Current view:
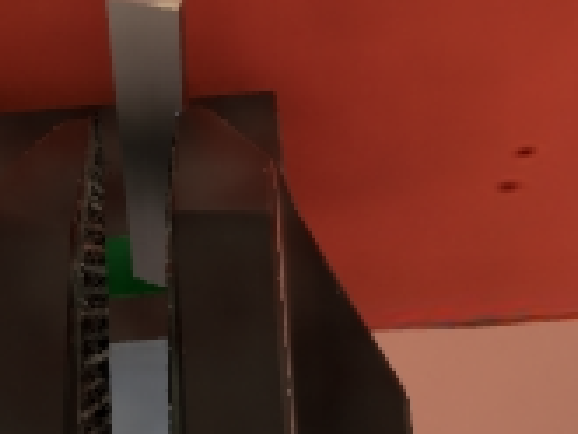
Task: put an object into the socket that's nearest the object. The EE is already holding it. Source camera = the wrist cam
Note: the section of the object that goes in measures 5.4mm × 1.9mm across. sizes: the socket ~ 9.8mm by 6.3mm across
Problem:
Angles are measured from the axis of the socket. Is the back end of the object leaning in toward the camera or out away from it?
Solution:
away
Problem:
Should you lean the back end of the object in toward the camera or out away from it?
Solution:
toward
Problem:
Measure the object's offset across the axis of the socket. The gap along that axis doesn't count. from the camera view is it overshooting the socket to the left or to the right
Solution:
to the right
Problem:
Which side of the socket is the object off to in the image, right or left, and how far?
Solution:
Right, 3.9 mm
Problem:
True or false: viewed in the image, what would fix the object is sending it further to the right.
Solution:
False
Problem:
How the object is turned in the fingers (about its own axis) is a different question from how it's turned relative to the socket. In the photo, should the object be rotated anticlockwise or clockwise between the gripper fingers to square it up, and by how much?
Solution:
It should be rotated 15° anticlockwise between the fingers.
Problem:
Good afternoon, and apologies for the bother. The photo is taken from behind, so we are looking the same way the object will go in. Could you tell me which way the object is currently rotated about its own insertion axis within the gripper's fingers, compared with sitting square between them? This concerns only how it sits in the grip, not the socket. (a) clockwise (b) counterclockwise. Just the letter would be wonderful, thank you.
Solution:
a
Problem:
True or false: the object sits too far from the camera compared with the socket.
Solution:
False
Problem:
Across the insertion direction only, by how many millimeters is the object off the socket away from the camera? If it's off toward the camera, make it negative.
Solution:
-4.8 mm
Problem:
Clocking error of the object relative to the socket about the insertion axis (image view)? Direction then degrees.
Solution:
CW 16 deg
